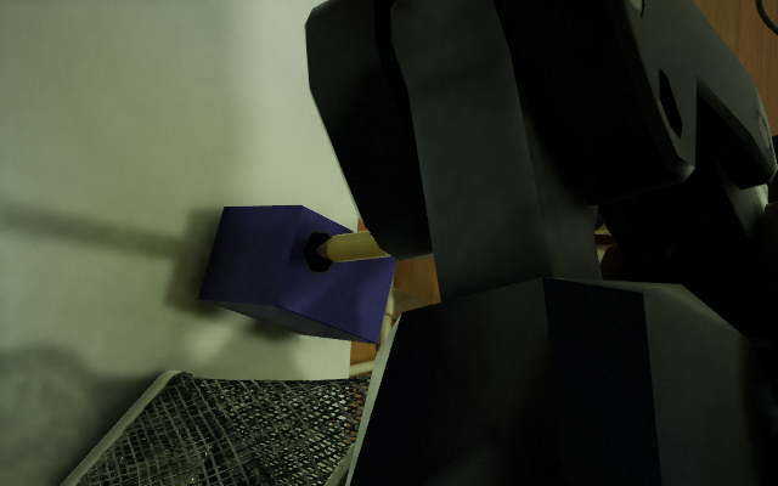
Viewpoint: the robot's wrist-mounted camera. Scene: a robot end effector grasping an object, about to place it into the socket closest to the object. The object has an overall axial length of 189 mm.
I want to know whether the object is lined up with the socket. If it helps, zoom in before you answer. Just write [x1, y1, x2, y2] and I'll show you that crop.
[260, 170, 420, 330]
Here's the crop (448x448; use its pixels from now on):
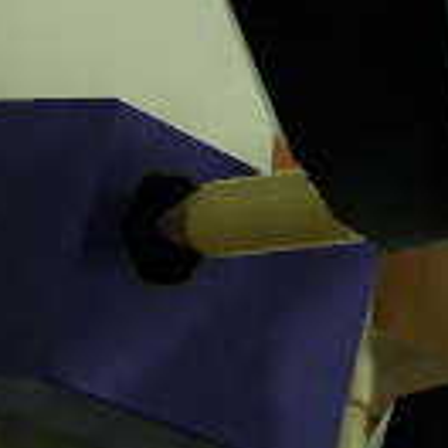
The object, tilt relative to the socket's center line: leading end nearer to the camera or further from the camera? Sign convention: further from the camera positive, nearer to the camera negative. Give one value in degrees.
8
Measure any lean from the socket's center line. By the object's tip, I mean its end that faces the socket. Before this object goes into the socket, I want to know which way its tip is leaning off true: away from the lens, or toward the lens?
Away from the lens
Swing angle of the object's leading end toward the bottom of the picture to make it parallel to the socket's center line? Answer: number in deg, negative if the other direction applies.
-5
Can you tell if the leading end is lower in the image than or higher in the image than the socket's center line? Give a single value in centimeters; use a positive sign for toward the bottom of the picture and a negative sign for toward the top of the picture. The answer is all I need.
-0.01
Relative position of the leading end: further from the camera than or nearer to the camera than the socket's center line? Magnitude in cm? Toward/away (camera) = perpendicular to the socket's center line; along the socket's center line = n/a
0.29 cm nearer
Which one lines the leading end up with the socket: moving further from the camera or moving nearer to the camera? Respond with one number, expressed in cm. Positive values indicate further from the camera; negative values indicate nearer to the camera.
0.29
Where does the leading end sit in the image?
(152, 228)
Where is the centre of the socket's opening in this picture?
(166, 229)
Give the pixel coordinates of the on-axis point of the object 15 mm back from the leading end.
(238, 217)
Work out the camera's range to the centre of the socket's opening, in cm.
26.2 cm
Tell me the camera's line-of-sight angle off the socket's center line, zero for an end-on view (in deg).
44
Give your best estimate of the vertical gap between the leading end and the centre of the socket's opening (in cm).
0.09
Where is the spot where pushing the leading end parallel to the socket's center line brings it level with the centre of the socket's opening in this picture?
(147, 228)
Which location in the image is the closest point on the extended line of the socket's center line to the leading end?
(172, 229)
